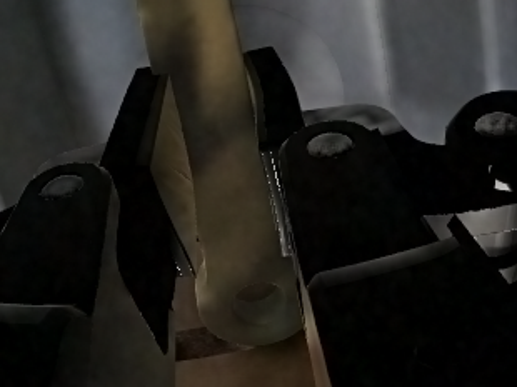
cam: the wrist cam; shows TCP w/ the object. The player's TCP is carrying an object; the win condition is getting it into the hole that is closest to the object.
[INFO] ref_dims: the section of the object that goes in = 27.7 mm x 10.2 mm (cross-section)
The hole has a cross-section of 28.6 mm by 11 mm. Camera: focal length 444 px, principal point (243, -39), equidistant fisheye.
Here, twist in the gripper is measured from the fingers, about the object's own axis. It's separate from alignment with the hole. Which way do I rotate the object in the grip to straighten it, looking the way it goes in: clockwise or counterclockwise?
clockwise
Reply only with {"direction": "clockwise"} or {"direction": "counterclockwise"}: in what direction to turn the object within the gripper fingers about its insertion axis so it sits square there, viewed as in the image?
{"direction": "clockwise"}
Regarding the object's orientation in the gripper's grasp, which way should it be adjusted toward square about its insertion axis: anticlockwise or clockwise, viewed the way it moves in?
Clockwise
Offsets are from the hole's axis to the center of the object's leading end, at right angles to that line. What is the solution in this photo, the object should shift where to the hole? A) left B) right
A
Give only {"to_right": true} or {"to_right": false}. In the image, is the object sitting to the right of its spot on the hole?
{"to_right": true}
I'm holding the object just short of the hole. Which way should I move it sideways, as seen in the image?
Left.
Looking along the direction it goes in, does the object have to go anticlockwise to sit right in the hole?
No
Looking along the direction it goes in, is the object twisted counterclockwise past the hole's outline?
Yes.
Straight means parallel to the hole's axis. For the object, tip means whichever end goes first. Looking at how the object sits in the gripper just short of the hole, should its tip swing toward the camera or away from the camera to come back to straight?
Its tip should swing 8° away from the camera.
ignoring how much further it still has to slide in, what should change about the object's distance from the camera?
make it farther
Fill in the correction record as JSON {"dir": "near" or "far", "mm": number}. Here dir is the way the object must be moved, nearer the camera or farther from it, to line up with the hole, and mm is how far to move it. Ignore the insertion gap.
{"dir": "far", "mm": 5.7}
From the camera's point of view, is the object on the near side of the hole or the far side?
The near side.
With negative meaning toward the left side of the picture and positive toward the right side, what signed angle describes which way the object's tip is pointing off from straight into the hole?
-3°
